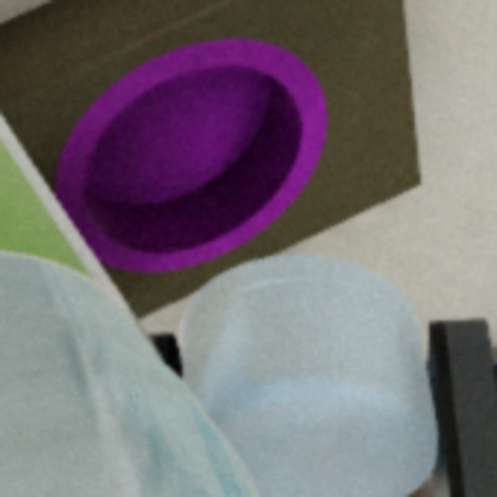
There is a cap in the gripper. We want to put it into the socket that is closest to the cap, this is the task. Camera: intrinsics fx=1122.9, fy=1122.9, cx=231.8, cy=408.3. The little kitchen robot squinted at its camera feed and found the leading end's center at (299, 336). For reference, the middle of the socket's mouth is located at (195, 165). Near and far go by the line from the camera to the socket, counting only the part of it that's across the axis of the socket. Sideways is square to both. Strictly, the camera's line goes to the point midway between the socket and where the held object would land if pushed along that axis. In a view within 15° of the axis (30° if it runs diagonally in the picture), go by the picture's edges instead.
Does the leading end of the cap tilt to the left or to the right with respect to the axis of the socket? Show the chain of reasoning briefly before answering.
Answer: Leading end at (299, 336)
20 mm back along its center line: (298, 461)
If it were straight, that would be at (366, 450)
The difference has a component of 63.3 px to the left
At about 8.07 px/mm, that's 63.3 / 8.07 = 7.8 mm
Its back end leans asin(7.8 / 20) = 23° that way, so its leading end points to the right
Final answer: Right
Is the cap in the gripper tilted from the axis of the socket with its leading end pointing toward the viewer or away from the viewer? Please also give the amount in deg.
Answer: Away, 10°
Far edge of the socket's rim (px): (234, 231)
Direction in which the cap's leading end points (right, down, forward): [0.04, -0.81, 0.59]
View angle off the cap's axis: 50°
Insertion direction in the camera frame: [-0.39, -0.75, 0.54]
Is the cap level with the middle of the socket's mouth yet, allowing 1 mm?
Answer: No
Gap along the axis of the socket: 37.0 mm
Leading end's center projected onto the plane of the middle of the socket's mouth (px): (197, 162)
